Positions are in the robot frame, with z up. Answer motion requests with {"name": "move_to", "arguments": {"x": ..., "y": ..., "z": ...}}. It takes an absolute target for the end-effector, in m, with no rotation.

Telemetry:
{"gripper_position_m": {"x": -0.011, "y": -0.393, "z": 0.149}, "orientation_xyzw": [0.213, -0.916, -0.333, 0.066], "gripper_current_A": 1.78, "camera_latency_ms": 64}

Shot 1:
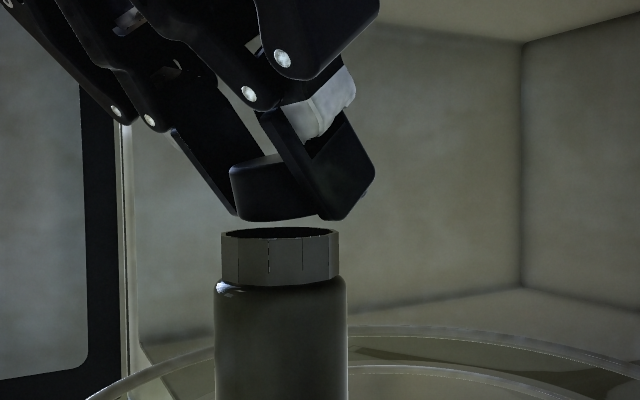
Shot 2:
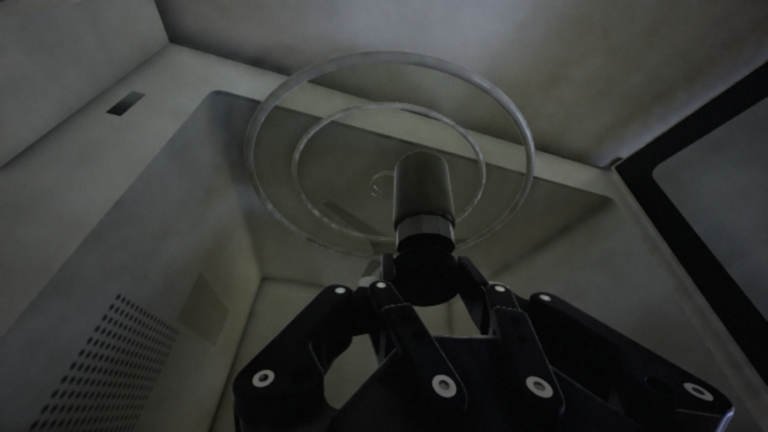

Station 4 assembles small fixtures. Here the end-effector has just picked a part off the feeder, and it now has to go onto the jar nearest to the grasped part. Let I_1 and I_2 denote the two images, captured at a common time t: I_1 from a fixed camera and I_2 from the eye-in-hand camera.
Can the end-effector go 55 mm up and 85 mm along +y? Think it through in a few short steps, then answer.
Now at {"x": -0.011, "y": -0.393, "z": 0.149}
Move by {"x": 0.000, "y": 0.085, "z": 0.055}
x: -0.011 + 0.000 = -0.011
y: -0.393 + 0.085 = -0.308
z: 0.149 + 0.055 = 0.204
=> {"name": "move_to", "arguments": {"x": -0.011, "y": -0.308, "z": 0.204}}
